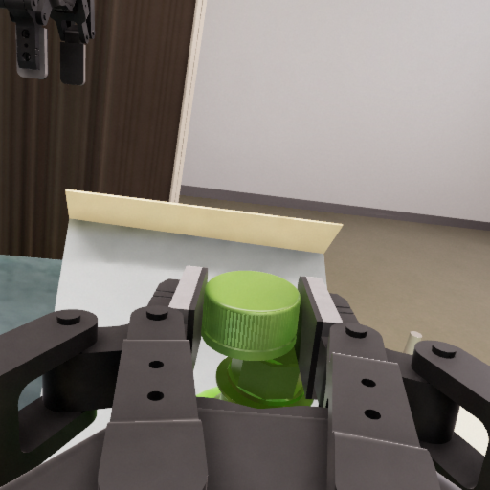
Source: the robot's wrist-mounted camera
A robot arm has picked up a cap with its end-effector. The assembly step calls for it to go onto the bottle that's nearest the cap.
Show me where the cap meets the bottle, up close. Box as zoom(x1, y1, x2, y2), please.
zoom(120, 240, 340, 460)
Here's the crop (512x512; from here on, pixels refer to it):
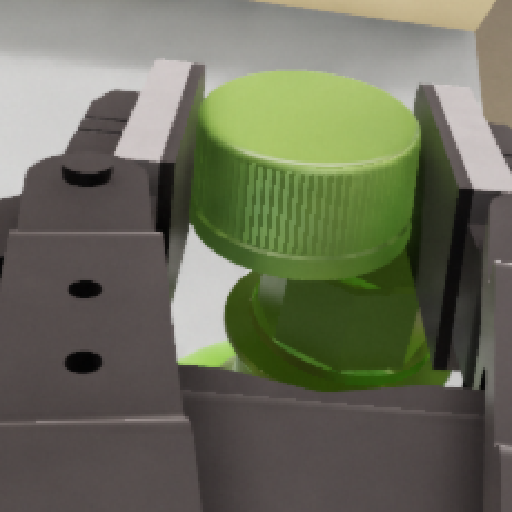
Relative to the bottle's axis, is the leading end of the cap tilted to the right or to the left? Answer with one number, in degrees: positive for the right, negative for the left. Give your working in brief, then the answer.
Leading end at (299, 217)
10 mm back along its center line: (306, 151)
If it were straight, that would be at (313, 152)
The difference has a component of 7.5 px to the left
At about 7.5 px/mm, that's 7.5 / 7.5 = 1.0 mm
Its tail end leans asin(1.0 / 10) = 6° that way, so its leading end points to the right
Answer: 6
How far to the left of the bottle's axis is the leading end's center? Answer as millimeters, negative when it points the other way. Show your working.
Leading end at (299, 217), bottle at (360, 243)
Gap along the axis ≈ 3.4 mm
Pushed straight on, it lands at (295, 237)
Its miss has a component of 64.7 px to the left
Scale that way ≈ 7.25 px/mm
Offset = 64.7 / 7.25 = 8.9 mm
Answer: 8.9
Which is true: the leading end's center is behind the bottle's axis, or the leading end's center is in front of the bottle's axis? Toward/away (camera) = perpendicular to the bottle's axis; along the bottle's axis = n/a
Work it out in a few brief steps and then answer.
Leading end at (299, 217), bottle at (360, 243)
Gap along the axis ≈ 3.4 mm
Pushed straight on, it lands at (295, 237)
Its miss has a component of 9.7 px toward the viewer
Scale that way ≈ 3.84 px/mm
Offset = 9.7 / 3.84 = 2.5 mm
Answer: in front
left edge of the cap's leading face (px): (192, 200)
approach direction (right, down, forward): [-0.18, 0.92, 0.35]
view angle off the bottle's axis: 59°
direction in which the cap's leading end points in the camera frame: [-0.08, 0.93, 0.35]
